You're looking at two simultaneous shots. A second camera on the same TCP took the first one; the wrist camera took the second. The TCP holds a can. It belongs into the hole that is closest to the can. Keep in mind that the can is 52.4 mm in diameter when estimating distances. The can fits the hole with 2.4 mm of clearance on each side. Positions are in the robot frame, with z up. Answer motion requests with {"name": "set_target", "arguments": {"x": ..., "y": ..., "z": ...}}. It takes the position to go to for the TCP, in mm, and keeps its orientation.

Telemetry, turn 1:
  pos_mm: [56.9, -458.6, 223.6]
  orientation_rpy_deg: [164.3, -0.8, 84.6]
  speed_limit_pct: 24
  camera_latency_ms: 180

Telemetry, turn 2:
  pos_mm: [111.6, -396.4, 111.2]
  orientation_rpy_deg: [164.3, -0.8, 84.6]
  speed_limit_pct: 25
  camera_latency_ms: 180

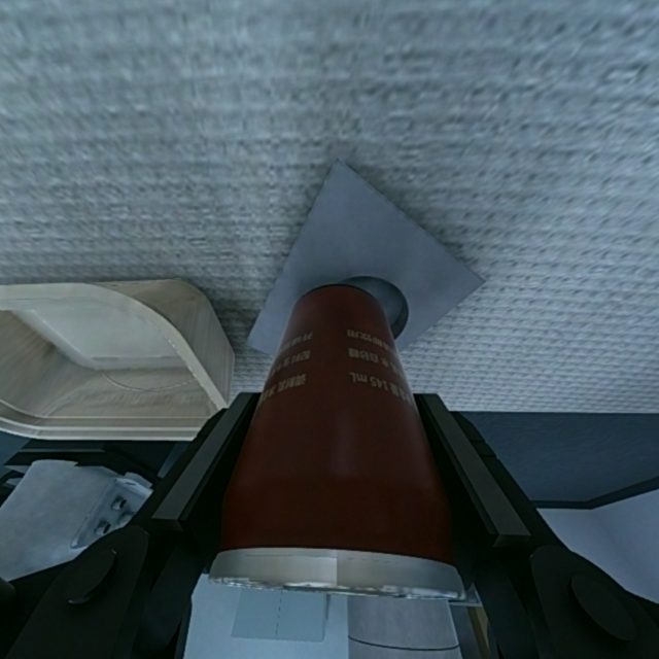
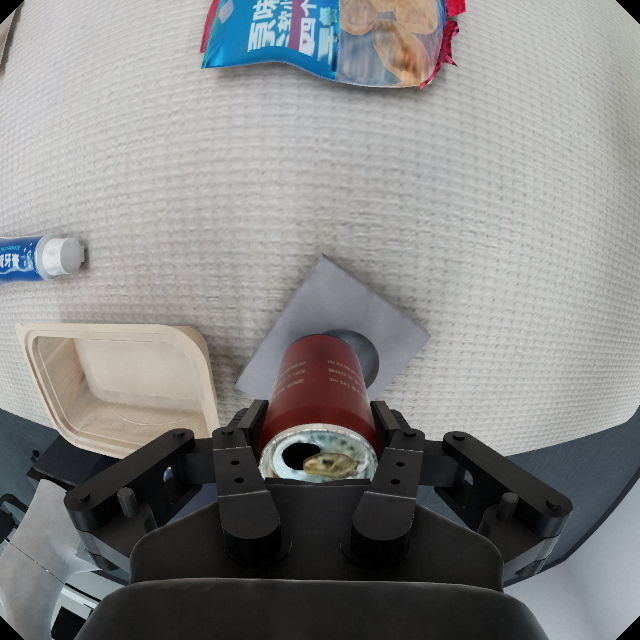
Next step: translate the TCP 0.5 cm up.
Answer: {"name": "set_target", "arguments": {"x": 111.6, "y": -396.4, "z": 116.2}}
